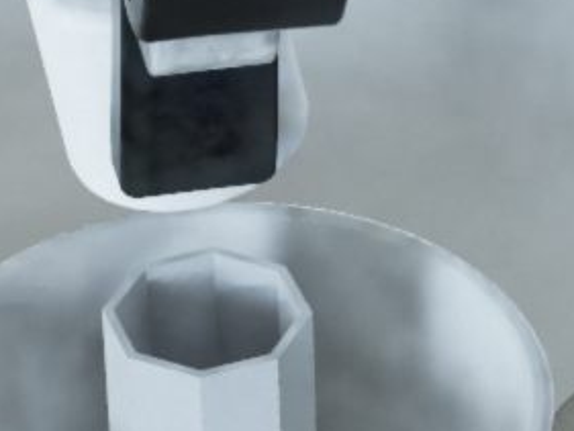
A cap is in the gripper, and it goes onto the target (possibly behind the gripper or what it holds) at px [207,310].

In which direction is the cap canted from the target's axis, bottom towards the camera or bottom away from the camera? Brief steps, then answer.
If it were straight, the cap would be seen about 54° from end-on
It's seen about 52° from end-on
Its back end leans 54 - 52 = 2° towards the camera, so its bottom points away from the camera
So: away
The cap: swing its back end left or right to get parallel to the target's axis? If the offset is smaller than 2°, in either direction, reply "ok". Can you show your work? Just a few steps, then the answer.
Bottom at [190, 137]
10 mm back along its center line: [176, 83]
If it were straight, that would be at [187, 79]
The difference has a component of 11.4 px left
At about 7.22 px/mm, that's 11.4 / 7.22 = 1.6 mm
Its back end leans asin(1.6 / 10) = 9° that way, so its bottom points right
So: right
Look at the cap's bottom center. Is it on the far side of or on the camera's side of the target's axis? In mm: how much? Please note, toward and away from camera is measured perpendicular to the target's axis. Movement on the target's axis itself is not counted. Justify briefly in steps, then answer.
Bottom at [190, 137], target at [207, 310]
Gap along the axis ≈ 14.6 mm
Pushed straight on, it lands at [193, 220]
Its miss has a component of 91.0 px away from the camera
Scale that way ≈ 4.4 px/mm
Offset = 91.0 / 4.4 = 20.7 mm
So: far side, 20.7 mm
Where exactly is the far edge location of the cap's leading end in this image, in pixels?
[185, 62]
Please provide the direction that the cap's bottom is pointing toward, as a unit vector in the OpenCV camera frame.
[0.21, 0.76, 0.61]
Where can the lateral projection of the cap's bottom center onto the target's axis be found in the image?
[204, 227]
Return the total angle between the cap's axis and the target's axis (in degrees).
9°
